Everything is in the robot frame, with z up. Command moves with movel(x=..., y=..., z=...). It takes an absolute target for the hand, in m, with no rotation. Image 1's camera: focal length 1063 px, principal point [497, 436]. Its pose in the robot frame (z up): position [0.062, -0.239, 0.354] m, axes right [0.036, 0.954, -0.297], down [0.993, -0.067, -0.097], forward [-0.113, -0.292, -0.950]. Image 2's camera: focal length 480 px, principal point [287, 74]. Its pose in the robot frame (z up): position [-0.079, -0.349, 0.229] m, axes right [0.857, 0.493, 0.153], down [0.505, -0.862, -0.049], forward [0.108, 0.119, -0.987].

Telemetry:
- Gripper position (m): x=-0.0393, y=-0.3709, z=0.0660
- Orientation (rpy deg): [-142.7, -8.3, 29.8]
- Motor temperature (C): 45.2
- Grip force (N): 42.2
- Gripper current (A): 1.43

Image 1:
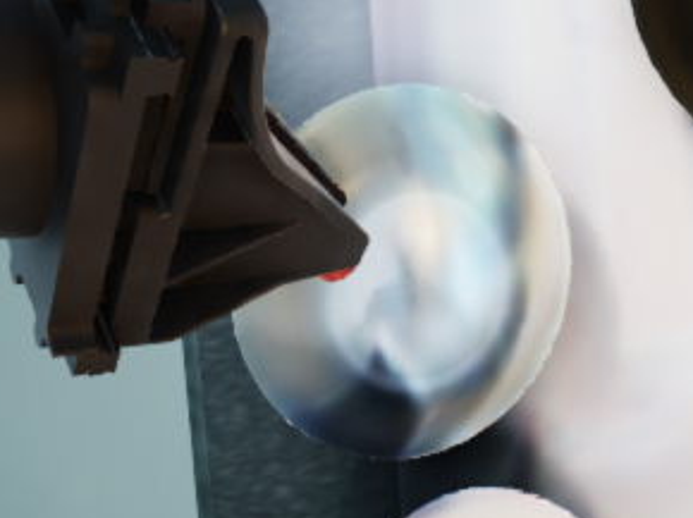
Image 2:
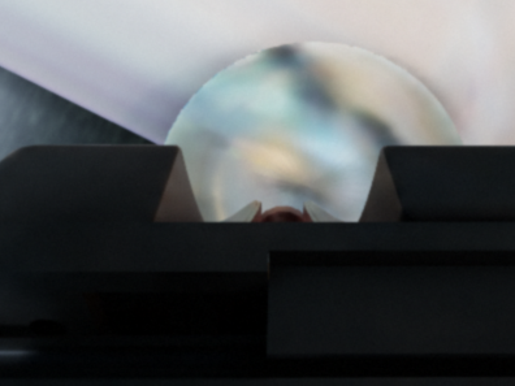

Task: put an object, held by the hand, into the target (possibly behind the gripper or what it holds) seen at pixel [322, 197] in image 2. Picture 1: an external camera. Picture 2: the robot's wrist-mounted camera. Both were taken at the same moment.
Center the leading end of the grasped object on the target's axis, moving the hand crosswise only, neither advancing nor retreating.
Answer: movel(x=-0.0322, y=-0.3530, z=0.0660)
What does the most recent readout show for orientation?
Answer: [-142.7, -8.3, 29.8]
